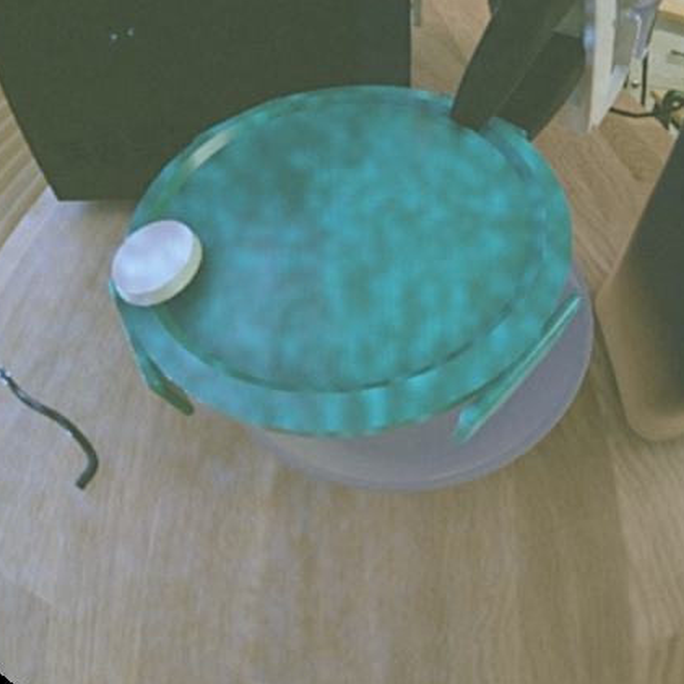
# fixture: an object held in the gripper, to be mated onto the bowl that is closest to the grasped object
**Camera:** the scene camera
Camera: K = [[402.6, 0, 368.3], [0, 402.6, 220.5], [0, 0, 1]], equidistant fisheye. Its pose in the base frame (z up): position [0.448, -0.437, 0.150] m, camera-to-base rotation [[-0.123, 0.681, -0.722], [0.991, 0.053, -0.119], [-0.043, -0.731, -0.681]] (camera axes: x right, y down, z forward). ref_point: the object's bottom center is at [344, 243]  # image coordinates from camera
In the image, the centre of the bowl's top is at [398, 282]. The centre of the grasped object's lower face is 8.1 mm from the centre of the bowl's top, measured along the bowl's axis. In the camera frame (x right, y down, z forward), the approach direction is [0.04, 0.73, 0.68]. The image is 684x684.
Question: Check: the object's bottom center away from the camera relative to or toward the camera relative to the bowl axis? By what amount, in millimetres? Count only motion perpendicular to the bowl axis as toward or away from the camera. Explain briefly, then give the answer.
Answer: Bottom at [344, 243], bowl at [398, 282]
Gap along the axis ≈ 8.1 mm
Pushed straight on, it lands at [346, 259]
Its miss has a component of 26.4 px away from the camera
Scale that way ≈ 2.18 px/mm
Offset = 26.4 / 2.18 = 12.1 mm
Final answer: Away, 12.1 mm
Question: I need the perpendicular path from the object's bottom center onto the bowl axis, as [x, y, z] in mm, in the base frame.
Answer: [9.0, 19.6, 0.0]
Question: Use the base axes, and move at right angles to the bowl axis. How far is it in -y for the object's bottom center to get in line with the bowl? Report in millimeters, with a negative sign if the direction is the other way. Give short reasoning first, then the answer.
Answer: Move right ≈ 17.8 mm, along [-0.16, 0.99, 0.00]
Move away from the camera ≈ -12.1 mm, along [-0.99, -0.16, 0.00]
y: 17.8 × 0.99 + -12.1 × -0.16 = 19.6 mm
Final answer: -19.6
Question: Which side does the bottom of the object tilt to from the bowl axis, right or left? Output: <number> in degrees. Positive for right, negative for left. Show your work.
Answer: Bottom at [344, 243]
30 mm back along its center line: [332, 176]
If it were straight, that would be at [335, 173]
The difference has a component of 3.2 px left
At about 3.36 px/mm, that's 3.2 / 3.36 = 1.0 mm
Its top leans asin(1.0 / 30) = 2° that way, so its bottom points right
Final answer: +2
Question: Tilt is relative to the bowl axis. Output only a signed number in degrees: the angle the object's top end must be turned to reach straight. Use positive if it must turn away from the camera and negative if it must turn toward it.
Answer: 3
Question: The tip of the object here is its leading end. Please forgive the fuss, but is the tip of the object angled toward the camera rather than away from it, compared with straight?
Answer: No
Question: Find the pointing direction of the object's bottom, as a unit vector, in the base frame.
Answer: [-0.05, 0.02, -1.00]
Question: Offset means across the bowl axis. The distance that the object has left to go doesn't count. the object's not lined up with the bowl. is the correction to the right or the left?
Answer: to the right
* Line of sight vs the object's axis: 42°
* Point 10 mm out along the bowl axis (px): [398, 263]
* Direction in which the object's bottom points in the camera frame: [0.07, 0.70, 0.71]
